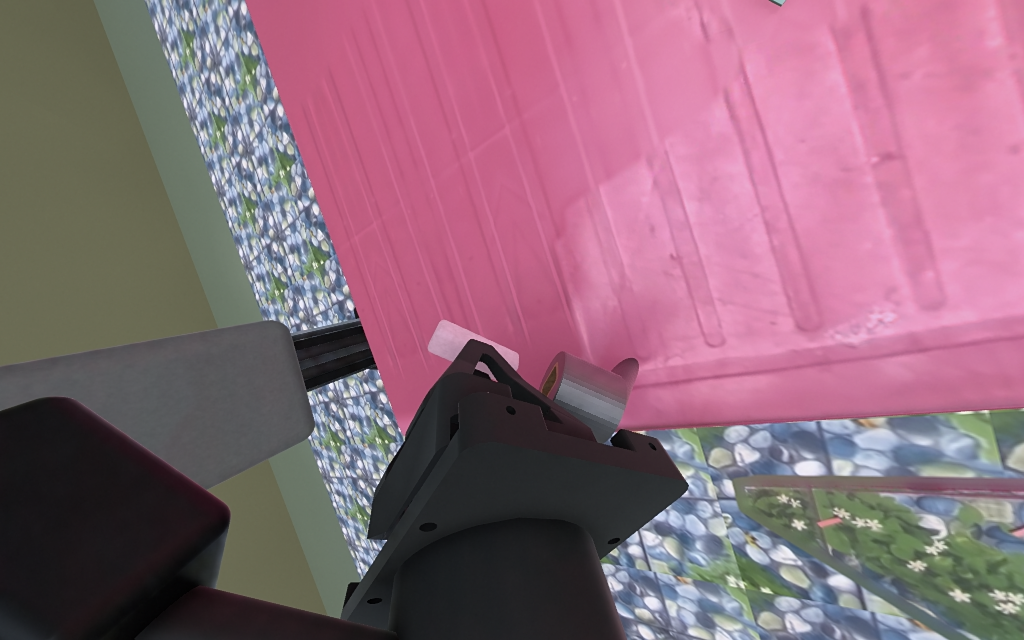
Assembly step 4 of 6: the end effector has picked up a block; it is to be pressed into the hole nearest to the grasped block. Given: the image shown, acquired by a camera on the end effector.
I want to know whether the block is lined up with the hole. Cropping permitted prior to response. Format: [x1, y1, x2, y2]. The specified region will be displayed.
[410, 270, 630, 490]
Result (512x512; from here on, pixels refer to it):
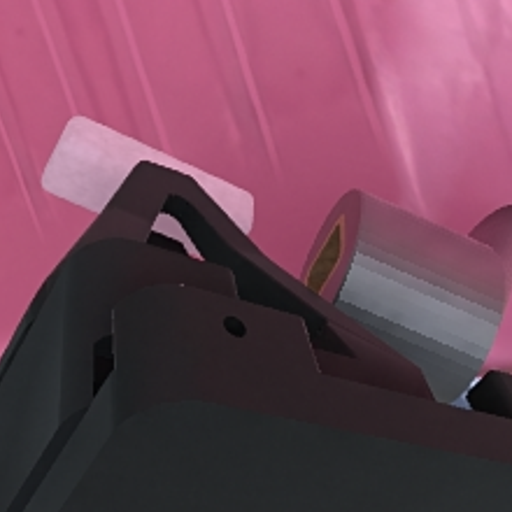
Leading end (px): (240, 231)
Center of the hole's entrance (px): (323, 265)
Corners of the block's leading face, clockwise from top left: (257, 193), (255, 228), (223, 269), (227, 233)
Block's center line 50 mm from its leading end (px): (54, 148)
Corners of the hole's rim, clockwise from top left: (340, 219), (340, 256), (305, 314), (307, 274)
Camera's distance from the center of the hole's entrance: 17.7 cm
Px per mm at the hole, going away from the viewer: 1.0
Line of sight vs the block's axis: 72.9°
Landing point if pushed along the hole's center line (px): (317, 264)
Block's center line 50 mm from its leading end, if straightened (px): (56, 151)

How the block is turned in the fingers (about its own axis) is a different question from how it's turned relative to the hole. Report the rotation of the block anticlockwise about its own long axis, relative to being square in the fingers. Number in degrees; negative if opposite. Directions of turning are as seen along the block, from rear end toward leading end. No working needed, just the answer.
-7.4

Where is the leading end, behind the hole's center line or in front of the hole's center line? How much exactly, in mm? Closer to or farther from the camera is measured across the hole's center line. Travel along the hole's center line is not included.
Hard to tell from this view: somewhere between 0 mm and 10 mm behind. I'd look again from closer, or from another side.

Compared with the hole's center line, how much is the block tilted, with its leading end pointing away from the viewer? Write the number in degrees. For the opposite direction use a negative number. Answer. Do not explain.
10.2
